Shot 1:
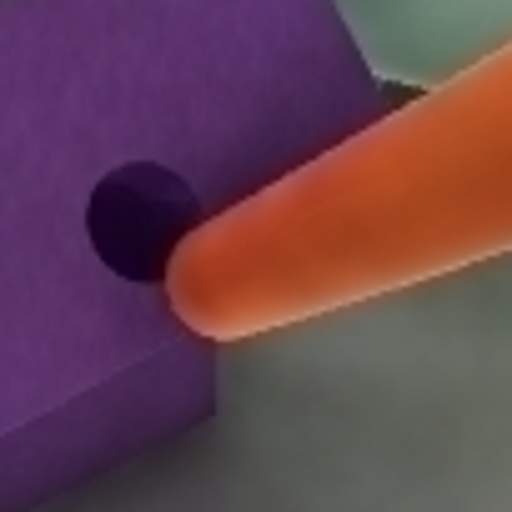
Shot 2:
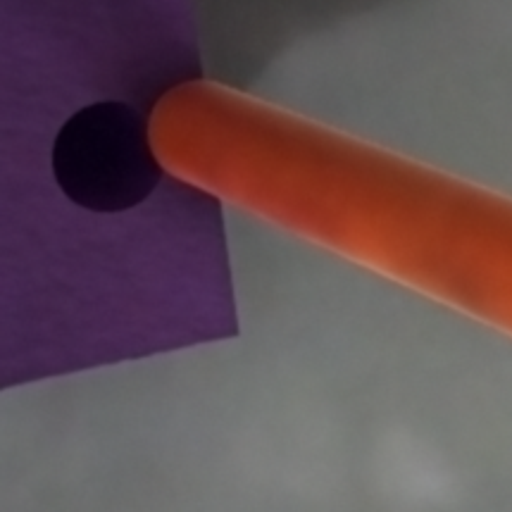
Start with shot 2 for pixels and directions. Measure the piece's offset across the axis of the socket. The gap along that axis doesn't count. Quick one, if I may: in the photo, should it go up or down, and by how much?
Down, 4.6 mm
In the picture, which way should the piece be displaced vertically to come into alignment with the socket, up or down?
Down
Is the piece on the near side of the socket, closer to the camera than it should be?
No
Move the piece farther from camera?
No
